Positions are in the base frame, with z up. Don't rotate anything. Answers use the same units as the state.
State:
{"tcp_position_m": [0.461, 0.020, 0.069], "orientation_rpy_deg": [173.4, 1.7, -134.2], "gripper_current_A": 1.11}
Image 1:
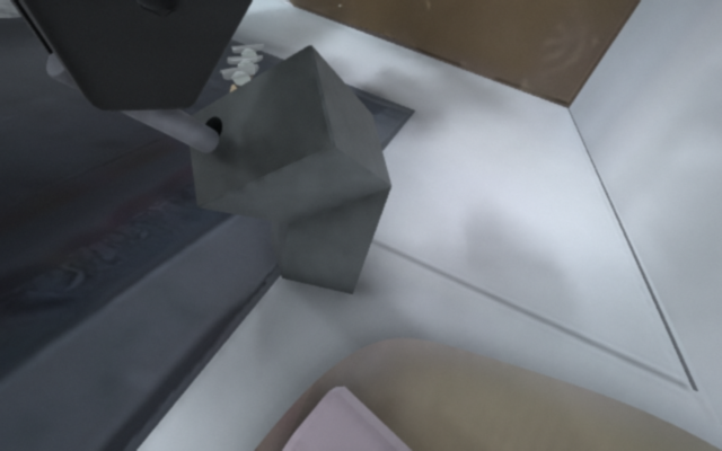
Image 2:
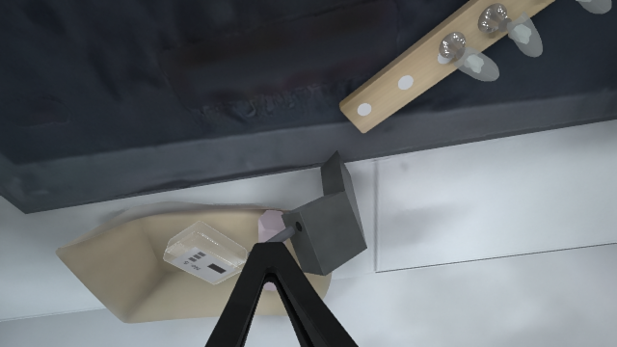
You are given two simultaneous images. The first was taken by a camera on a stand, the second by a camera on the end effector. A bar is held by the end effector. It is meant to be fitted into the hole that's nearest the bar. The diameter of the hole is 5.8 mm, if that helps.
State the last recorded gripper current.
1.11 A
